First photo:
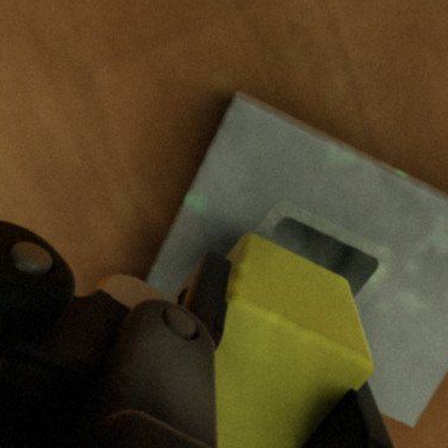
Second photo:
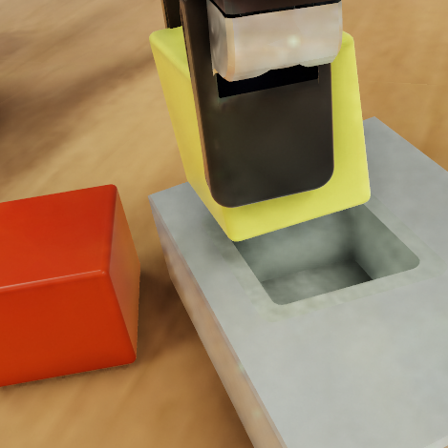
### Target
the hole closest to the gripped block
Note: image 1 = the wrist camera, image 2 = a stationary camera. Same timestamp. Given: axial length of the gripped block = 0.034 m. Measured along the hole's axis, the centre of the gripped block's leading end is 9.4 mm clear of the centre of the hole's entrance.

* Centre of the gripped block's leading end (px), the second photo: (273,190)
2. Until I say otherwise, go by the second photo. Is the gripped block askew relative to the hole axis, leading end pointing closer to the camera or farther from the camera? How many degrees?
Closer, 2°
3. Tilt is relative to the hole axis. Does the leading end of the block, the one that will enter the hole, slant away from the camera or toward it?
toward
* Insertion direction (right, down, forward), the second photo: [0.13, 0.83, 0.55]
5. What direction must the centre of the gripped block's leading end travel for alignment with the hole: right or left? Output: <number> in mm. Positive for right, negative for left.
7
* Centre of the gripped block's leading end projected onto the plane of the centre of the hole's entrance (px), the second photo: (278,226)
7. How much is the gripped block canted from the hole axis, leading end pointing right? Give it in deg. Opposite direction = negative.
2
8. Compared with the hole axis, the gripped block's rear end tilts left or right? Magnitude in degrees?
Left, 2°
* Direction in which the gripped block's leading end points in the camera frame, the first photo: [0.04, -0.17, 0.99]
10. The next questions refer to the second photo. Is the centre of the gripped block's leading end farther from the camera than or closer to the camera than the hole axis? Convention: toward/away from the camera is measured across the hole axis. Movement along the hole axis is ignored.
Farther
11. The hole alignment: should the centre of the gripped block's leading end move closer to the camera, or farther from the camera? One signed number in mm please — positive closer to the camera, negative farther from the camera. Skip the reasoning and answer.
6
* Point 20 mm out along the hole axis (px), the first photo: (307,319)
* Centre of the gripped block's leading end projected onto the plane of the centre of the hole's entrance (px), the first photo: (263,281)
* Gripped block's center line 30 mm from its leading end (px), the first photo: (257,374)
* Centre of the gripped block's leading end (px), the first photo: (264,298)
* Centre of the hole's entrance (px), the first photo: (299,281)
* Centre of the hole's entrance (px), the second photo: (314,241)
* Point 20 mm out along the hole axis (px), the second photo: (305,160)
